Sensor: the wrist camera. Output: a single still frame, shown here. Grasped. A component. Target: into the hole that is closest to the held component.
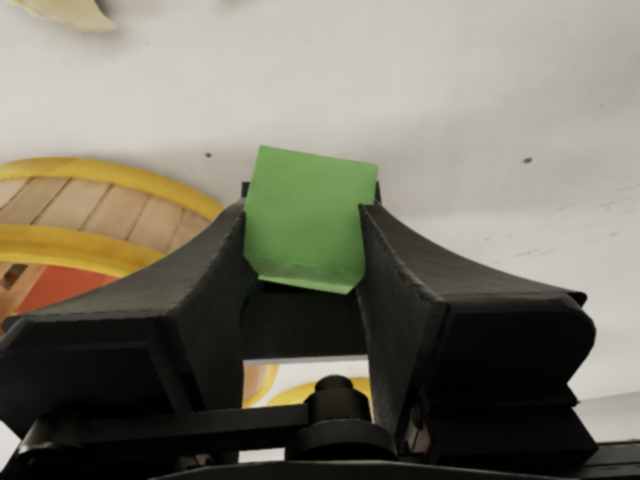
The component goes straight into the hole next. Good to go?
Not yet. Tilt the component's rear end 6 degrees away from the camera, pivoting on its leading end. Roll it 11 degrees counterclockwise, as seen from its rear end. Move the component 2 mm right. Then push it straight in.
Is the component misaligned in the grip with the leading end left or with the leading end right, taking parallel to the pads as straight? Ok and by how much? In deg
0 degrees
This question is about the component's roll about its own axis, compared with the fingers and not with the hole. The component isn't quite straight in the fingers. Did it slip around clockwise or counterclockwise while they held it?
It slipped around clockwise, 11 degrees.
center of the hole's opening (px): (311, 244)
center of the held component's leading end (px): (306, 241)
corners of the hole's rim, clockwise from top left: (261, 202), (357, 200), (366, 291), (258, 294)
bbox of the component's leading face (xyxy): [250, 193, 359, 295]
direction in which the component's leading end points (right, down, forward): [-0.04, 0.30, 0.95]
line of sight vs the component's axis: 17 degrees
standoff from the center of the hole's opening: 2 mm
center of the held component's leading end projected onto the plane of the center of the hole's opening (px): (306, 243)
